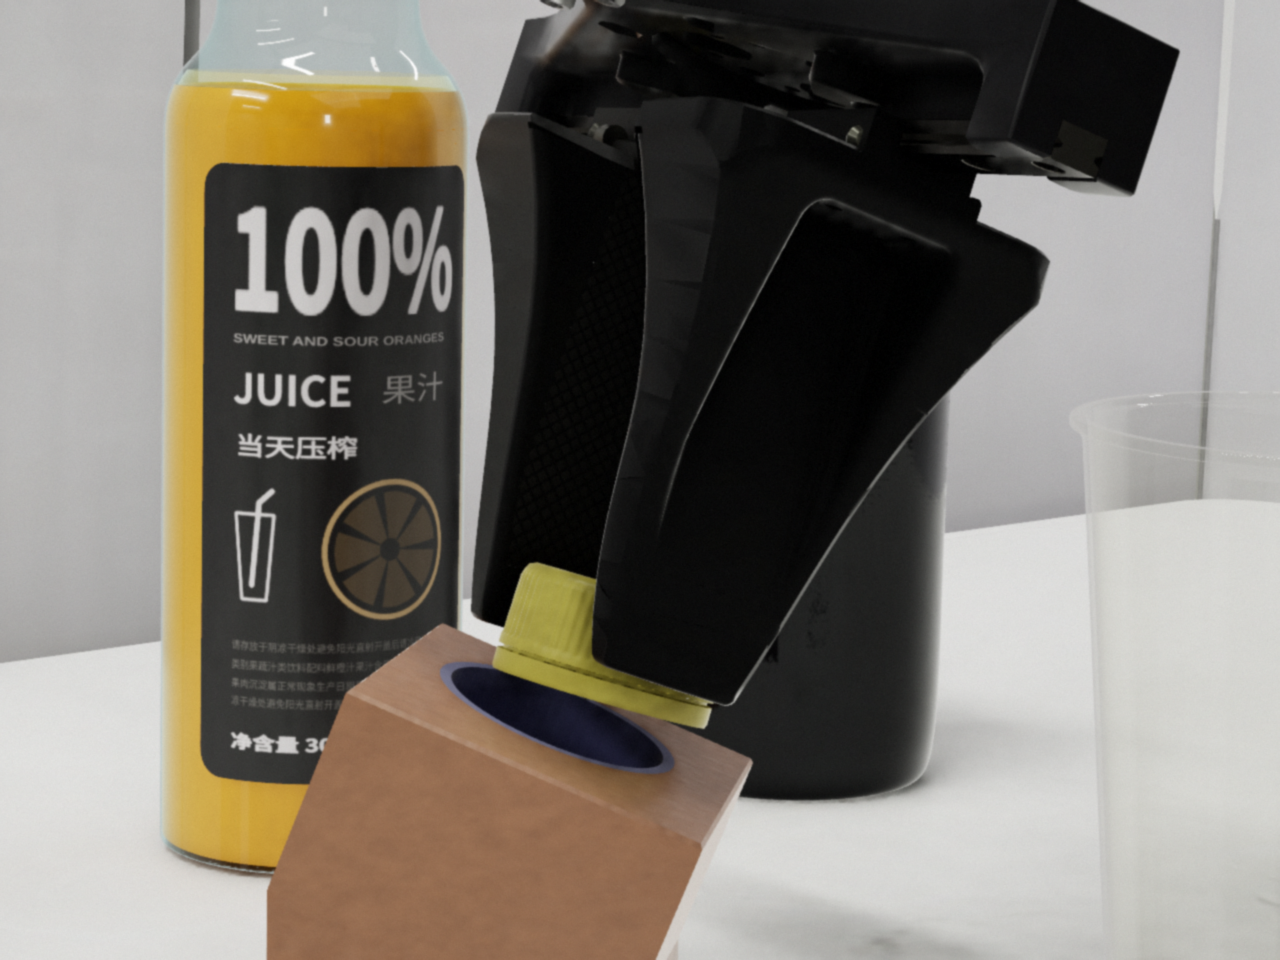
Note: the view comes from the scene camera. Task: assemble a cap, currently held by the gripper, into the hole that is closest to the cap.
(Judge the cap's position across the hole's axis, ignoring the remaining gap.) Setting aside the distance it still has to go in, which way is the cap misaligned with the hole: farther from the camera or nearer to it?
Nearer

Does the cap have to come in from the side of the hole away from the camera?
No
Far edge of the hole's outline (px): [568, 692]
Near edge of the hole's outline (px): [546, 743]

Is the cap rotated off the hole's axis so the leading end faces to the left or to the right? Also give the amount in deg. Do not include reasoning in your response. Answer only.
Right, 6°

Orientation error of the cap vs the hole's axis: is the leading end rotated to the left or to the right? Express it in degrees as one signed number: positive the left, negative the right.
-6
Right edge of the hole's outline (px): [663, 760]
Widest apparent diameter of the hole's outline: 228 px
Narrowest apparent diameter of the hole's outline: 55 px

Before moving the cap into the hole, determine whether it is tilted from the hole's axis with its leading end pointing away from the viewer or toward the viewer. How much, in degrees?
Toward, 11°

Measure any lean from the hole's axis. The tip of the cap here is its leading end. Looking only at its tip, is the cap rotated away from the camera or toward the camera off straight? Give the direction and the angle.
Toward the camera, 11°
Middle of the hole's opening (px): [557, 716]
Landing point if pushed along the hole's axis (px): [584, 730]
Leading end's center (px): [598, 697]
